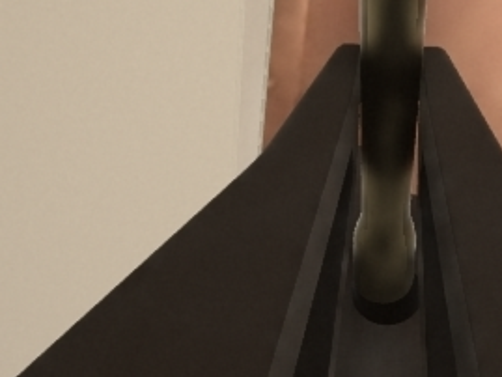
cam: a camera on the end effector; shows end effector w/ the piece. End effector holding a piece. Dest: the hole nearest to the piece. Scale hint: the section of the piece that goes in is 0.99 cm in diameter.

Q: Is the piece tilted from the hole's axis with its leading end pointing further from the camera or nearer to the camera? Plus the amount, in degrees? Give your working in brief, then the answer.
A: If it were straight, the piece would be seen about 36° from end-on
It's seen about 43° from end-on
Its rear end leans 43 - 36 = 7° further from the camera, so its leading end points nearer to the camera
Answer: Nearer, 7 deg

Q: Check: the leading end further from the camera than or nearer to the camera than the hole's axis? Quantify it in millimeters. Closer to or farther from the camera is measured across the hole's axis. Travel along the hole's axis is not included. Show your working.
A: Leading end at [383, 280], hole at [386, 291]
Gap along the axis ≈ 5.0 mm
Pushed straight in, it lands at [381, 299]
Its miss has a component of 9.1 px nearer to the camera
Scale that way ≈ 5.36 px/mm
Offset = 9.1 / 5.36 = 1.7 mm
Answer: Nearer, 1.7 mm

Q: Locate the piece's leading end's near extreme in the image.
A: [380, 305]

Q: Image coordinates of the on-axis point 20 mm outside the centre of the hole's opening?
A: [393, 209]

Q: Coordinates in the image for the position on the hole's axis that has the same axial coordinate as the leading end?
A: [388, 271]

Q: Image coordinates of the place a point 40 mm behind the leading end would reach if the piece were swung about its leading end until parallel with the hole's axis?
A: [398, 94]
